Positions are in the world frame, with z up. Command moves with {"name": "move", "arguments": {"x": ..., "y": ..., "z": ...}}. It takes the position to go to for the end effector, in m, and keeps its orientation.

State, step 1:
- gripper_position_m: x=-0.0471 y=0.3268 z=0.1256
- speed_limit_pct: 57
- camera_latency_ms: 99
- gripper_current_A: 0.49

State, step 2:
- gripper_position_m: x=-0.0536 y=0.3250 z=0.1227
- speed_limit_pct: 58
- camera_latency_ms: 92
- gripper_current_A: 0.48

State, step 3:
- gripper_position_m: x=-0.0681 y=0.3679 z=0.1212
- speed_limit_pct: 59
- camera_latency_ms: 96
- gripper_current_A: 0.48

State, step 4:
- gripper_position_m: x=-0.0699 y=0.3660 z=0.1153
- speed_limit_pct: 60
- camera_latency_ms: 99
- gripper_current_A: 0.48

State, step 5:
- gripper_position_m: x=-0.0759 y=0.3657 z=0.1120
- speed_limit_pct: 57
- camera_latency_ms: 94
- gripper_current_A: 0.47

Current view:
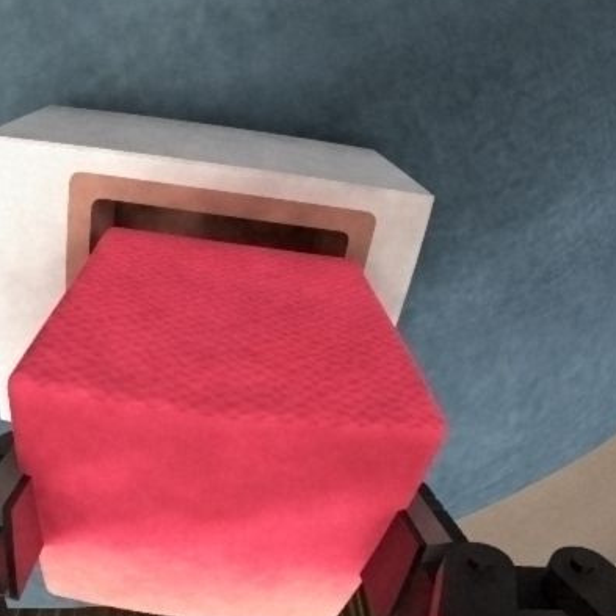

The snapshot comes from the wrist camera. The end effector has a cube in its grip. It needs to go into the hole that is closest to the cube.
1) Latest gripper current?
0.47 A

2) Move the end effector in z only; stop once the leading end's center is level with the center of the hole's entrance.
{"name": "move", "arguments": {"x": -0.0759, "y": 0.3657, "z": 0.1103}}

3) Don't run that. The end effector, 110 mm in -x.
{"name": "move", "arguments": {"x": -0.1859, "y": 0.3657, "z": 0.1120}}
